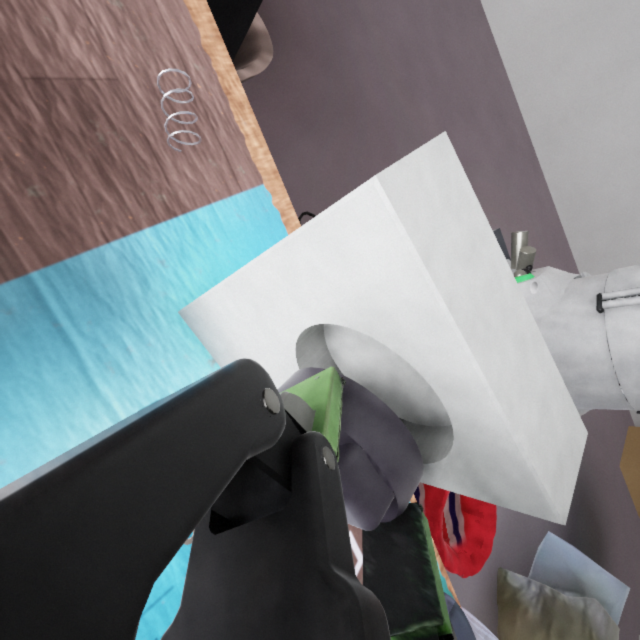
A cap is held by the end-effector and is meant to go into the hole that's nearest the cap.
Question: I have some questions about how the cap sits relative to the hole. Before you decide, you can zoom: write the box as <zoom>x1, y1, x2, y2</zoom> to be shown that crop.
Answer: <zoom>280, 230, 550, 500</zoom>
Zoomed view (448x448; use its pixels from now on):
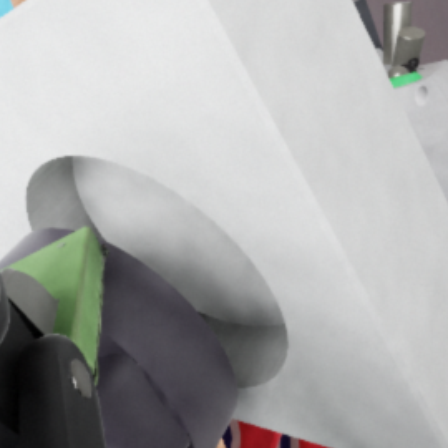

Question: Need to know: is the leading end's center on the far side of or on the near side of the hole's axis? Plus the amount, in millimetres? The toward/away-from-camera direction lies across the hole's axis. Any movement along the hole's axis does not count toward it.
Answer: far side, 22.0 mm

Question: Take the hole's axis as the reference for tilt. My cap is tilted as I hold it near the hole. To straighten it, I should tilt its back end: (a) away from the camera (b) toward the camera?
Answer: a

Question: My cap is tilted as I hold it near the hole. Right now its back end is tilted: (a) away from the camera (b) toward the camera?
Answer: b

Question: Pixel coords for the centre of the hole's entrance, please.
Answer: (138, 278)

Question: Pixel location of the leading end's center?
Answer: (114, 330)

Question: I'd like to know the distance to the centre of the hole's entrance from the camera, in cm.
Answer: 12.2 cm

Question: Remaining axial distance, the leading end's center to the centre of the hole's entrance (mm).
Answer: 3.1 mm

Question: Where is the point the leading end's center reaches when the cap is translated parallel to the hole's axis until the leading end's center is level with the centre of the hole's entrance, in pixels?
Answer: (122, 320)
